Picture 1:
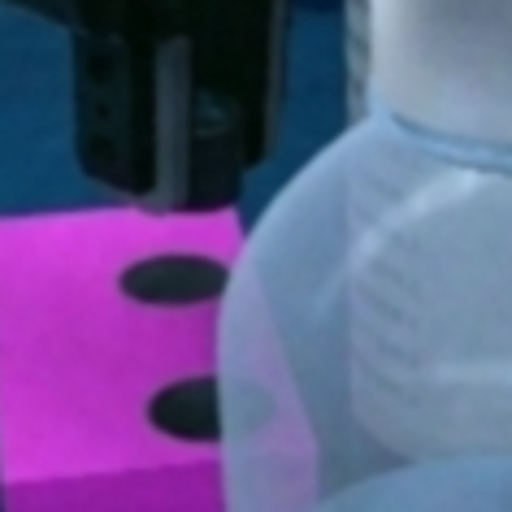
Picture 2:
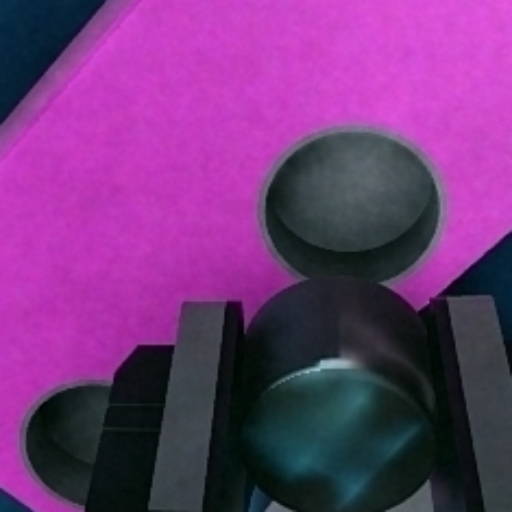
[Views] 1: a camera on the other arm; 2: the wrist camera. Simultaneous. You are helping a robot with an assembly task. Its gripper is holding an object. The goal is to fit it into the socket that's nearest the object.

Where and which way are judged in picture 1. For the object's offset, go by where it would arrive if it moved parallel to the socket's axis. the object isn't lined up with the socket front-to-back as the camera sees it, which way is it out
forward, toward the camera
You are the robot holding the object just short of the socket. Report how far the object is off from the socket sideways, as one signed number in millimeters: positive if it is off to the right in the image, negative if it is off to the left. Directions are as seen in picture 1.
+4 mm
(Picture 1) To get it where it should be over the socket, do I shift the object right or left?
left
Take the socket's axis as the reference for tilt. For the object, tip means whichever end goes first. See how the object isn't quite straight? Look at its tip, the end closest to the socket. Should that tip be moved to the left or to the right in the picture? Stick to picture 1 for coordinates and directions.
Right
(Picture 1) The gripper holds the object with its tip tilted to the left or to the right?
The tip is tilted to the left.
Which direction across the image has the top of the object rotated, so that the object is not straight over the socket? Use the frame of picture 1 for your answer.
Right
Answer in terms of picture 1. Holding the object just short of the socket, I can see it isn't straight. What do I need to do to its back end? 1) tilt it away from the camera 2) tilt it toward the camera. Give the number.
1
